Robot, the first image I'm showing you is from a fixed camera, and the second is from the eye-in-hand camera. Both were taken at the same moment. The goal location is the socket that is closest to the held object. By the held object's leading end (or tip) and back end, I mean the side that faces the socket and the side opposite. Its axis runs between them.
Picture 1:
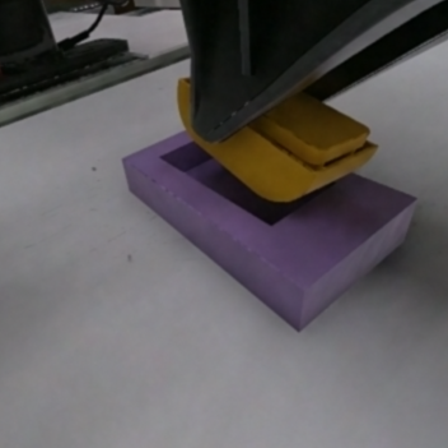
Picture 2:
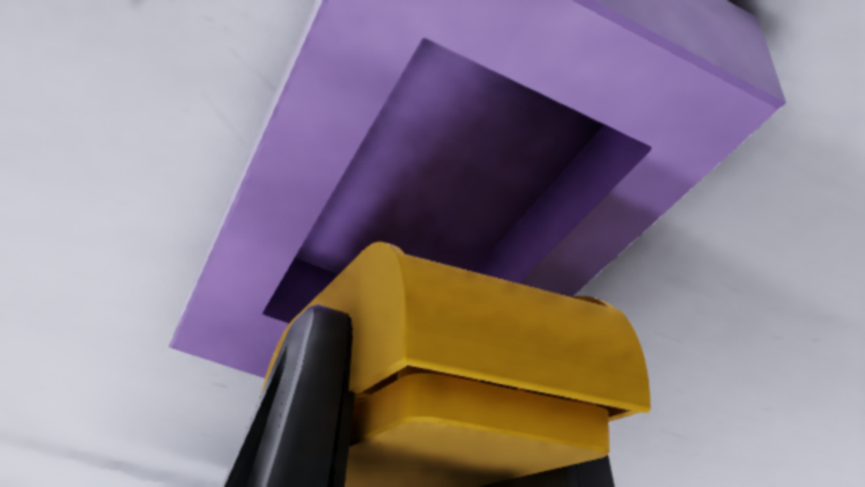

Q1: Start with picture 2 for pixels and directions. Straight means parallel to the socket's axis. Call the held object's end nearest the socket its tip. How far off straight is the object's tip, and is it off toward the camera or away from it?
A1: 16°, toward the camera

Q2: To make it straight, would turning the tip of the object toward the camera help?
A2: No

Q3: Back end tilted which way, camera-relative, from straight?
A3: Away from the camera.

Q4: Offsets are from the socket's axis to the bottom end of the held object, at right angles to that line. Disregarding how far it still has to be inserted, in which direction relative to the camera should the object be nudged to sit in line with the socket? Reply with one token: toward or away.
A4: toward

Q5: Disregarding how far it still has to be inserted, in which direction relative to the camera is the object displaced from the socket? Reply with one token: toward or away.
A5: away

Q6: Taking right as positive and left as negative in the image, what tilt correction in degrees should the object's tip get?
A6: 3°

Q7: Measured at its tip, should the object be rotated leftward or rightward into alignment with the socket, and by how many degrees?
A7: Rightward, 3°
